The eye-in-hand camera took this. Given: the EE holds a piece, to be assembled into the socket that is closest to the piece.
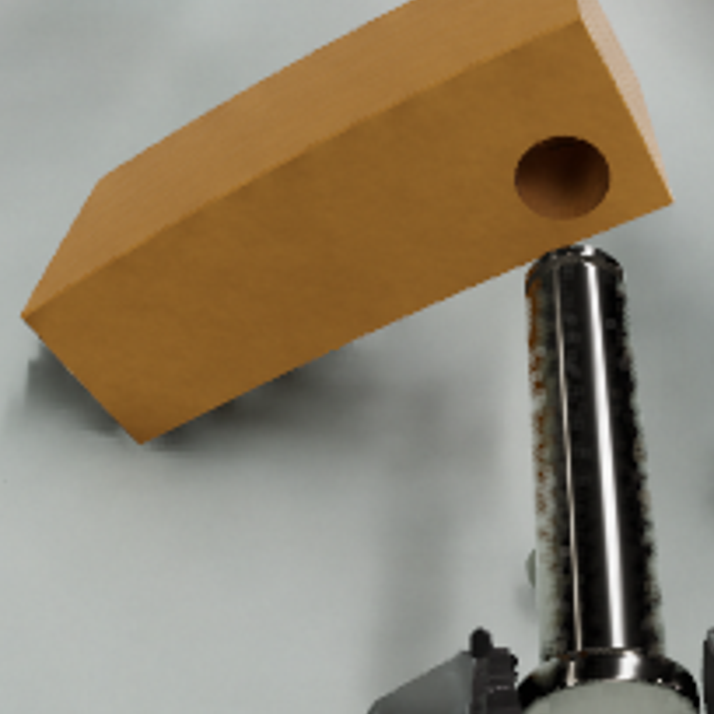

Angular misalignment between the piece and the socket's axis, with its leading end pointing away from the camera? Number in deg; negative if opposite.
-10
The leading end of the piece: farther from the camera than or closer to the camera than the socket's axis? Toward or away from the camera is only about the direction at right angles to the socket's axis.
Closer
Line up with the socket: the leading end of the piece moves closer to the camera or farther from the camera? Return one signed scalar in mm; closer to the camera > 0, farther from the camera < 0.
-2.3
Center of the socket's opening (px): (562, 178)
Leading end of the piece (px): (574, 279)
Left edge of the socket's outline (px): (514, 183)
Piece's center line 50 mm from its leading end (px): (602, 645)
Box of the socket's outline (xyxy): [514, 136, 610, 219]
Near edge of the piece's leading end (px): (570, 242)
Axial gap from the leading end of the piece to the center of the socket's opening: 31.9 mm
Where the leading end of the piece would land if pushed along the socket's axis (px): (561, 164)
